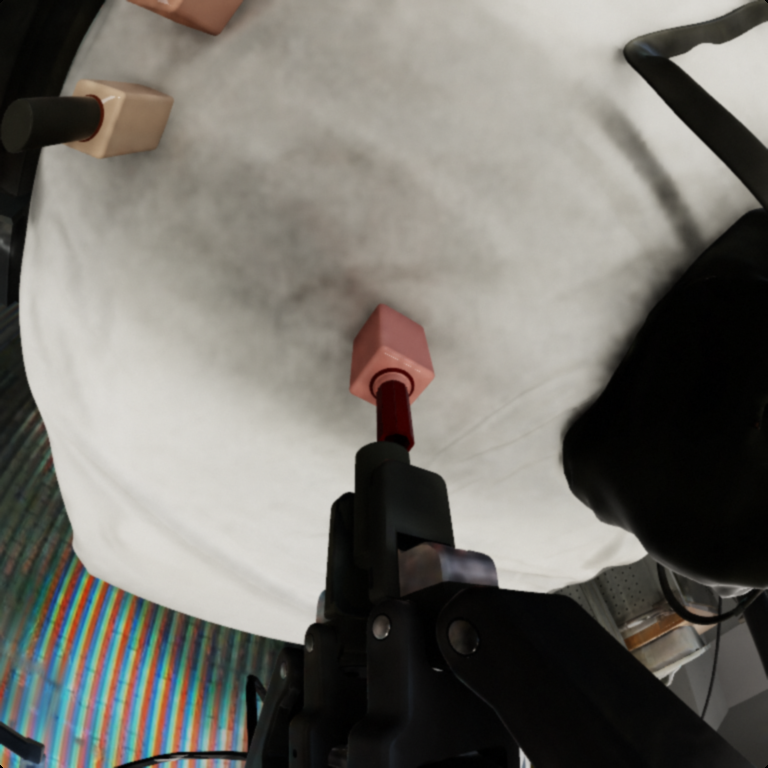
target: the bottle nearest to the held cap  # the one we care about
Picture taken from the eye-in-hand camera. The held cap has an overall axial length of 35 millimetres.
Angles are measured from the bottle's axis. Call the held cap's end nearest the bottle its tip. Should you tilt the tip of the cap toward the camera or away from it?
away

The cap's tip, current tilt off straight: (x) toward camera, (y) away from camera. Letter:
x

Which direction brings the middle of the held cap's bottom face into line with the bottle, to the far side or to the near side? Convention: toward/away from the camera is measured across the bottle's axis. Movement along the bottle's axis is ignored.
Far side

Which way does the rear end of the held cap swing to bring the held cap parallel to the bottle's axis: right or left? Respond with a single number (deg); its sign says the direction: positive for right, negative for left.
0

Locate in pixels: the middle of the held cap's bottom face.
[382, 457]

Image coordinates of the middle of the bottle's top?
[395, 443]

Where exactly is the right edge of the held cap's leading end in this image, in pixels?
[409, 456]

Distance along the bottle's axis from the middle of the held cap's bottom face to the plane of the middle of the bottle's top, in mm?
10.0 mm

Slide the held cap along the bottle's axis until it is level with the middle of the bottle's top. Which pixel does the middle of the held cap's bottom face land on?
[381, 435]

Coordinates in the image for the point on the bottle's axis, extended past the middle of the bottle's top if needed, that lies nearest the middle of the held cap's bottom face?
[397, 465]
